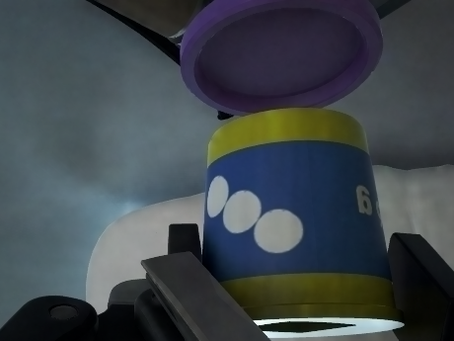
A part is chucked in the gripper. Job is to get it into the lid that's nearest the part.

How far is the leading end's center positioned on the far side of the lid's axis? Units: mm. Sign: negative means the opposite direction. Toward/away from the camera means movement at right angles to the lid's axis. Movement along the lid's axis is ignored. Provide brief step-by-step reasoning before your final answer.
Leading end at (285, 138), lid at (279, 66)
Gap along the axis ≈ 20.9 mm
Pushed straight in, it lands at (279, 67)
Its miss has a component of 1.5 px further from the camera
Scale that way ≈ 2.32 px/mm
Offset = 1.5 / 2.32 = 0.6 mm
Final answer: +0.6
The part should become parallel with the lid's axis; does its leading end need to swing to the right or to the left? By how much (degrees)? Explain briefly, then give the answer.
Leading end at (285, 138)
30 mm back along its center line: (291, 257)
If it were straight, that would be at (293, 251)
The difference has a component of 2.4 px to the left
At about 4.35 px/mm, that's 2.4 / 4.35 = 0.6 mm
Its rear end leans asin(0.6 / 30) = 1° that way, so its leading end points to the right
Final answer: 1 degree left
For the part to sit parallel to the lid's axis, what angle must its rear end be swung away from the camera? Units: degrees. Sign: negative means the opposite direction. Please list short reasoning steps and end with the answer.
If it were straight, the part would be seen about 60° from end-on
It's seen about 69° from end-on
Its rear end leans 69 - 60 = 9° further from the camera, so its leading end points nearer to the camera
Final answer: -9
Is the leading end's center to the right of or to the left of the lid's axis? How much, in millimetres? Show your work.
Leading end at (285, 138), lid at (279, 66)
Gap along the axis ≈ 20.9 mm
Pushed straight in, it lands at (279, 67)
Its miss has a component of 0.4 px to the right
Scale that way ≈ 3.94 px/mm
Offset = 0.4 / 3.94 = 0.1 mm
Final answer: 0.1 mm right
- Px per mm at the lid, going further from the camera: 2.3
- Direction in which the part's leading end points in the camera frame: [-0.01, -0.97, 0.23]
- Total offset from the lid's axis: 0.6 mm
